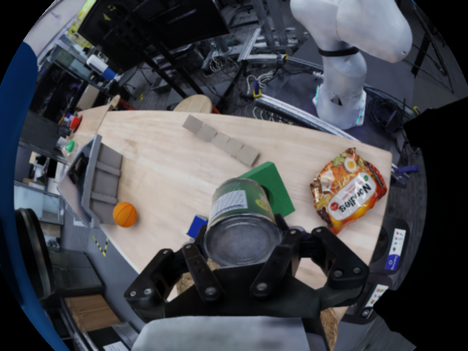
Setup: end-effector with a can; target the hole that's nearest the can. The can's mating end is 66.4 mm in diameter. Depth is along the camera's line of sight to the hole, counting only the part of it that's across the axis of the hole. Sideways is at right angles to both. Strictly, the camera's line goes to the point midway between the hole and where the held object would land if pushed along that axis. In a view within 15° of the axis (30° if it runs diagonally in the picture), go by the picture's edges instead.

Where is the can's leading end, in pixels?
[239, 202]
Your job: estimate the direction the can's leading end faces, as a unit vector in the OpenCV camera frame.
[-0.01, -0.35, 0.94]
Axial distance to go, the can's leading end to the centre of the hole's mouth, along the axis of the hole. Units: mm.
Hard to tell at this size: roughly 61 to 92 mm. A closer look would help.
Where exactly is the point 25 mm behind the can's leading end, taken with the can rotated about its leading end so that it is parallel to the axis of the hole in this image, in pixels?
[241, 209]
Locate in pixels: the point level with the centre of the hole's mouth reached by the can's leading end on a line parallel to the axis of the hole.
[235, 187]
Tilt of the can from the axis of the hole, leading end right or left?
Right
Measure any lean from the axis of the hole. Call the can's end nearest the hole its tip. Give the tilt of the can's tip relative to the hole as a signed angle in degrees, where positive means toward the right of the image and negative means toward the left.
+7°
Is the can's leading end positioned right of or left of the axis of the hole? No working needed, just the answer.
Left
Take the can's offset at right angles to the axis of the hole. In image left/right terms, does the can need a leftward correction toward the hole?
No
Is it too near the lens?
Yes
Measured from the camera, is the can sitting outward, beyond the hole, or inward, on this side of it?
Inward
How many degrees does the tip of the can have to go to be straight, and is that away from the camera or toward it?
10°, away from the camera
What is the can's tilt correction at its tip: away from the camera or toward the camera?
The tip needs 10° away from the camera.
